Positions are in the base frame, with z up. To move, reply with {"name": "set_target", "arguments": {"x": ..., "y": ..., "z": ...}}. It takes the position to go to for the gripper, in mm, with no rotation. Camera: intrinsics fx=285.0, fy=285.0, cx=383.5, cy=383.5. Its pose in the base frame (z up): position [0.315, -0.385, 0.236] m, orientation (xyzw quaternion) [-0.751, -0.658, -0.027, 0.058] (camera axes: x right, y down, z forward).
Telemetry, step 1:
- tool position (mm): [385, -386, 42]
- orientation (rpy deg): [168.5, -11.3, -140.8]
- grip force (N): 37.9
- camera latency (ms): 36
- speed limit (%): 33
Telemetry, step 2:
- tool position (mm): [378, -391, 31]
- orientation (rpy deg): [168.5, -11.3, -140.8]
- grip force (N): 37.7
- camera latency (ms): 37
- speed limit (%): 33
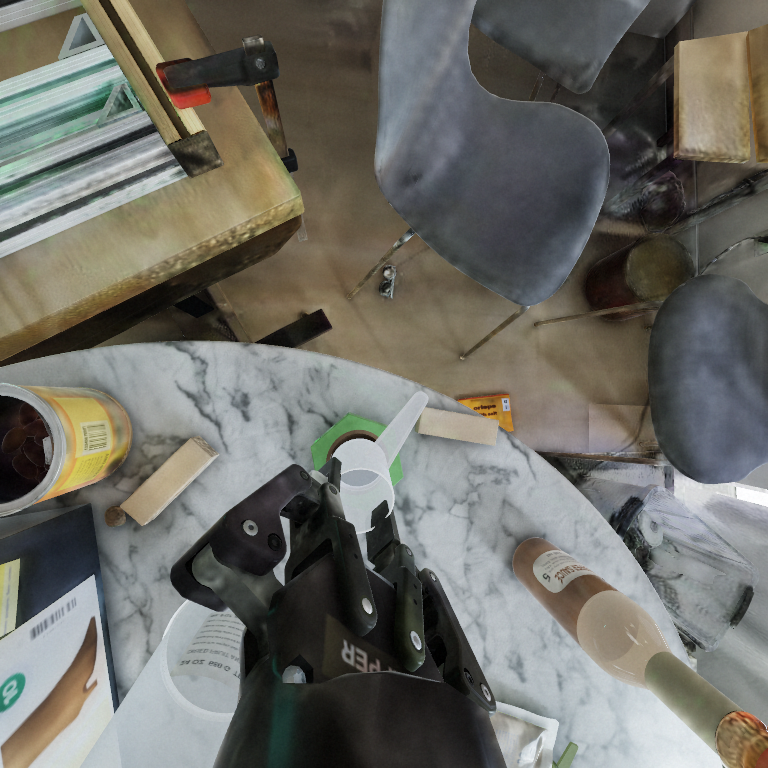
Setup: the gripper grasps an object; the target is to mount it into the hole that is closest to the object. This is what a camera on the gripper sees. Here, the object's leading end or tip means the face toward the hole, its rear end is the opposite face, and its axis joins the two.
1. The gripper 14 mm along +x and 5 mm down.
{"name": "set_target", "arguments": {"x": 392, "y": -391, "z": 26}}

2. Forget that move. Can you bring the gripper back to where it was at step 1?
{"name": "set_target", "arguments": {"x": 385, "y": -386, "z": 42}}

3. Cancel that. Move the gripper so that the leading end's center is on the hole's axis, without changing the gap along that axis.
{"name": "set_target", "arguments": {"x": 378, "y": -392, "z": 31}}

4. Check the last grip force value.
37.7 N
